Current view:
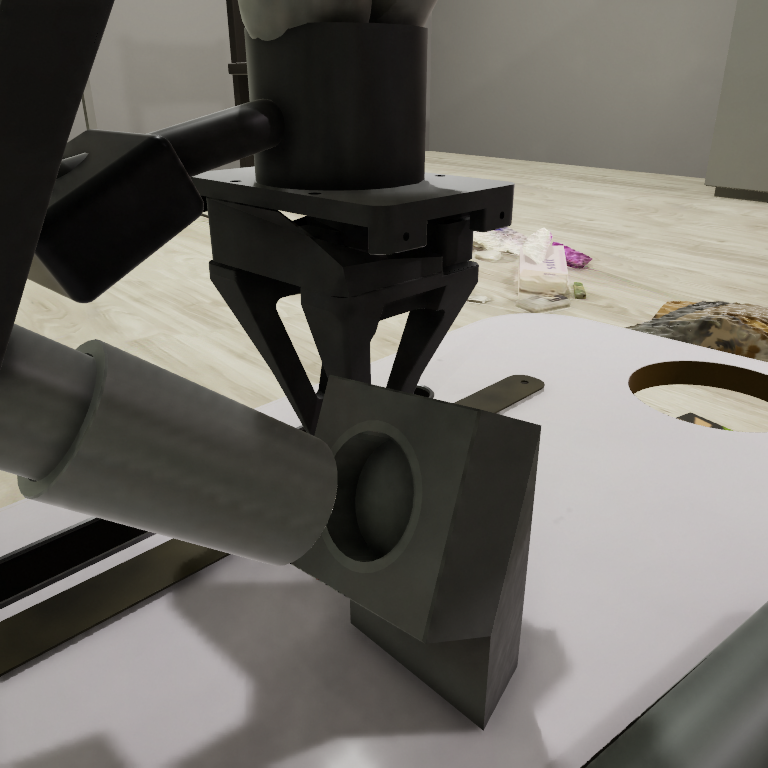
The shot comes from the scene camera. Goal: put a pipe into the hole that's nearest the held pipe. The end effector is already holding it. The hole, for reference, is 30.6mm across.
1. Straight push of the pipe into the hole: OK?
No. Tilt the pipe's tail end 11.7° down in the image, pivoting on its leading end. Shift the pipe 2.4 mm up in the image and 7.4 mm away from the camera. Then push it straight in.
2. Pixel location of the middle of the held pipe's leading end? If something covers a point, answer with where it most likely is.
(292, 499)
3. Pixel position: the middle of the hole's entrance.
(365, 494)
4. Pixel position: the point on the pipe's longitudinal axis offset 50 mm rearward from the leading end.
(46, 411)
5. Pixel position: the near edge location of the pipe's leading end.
(335, 503)
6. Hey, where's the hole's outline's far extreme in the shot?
(323, 491)
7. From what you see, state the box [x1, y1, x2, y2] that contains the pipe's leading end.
[250, 436, 338, 565]
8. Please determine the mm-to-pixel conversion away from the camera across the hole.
2.9
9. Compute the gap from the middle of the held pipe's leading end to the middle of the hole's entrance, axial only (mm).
27.3 mm
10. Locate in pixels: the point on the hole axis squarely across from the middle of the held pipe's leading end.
(271, 485)
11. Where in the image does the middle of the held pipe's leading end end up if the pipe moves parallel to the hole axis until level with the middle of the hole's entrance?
(387, 507)
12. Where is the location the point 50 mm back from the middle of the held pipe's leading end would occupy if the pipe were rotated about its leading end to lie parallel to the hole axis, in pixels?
(28, 476)
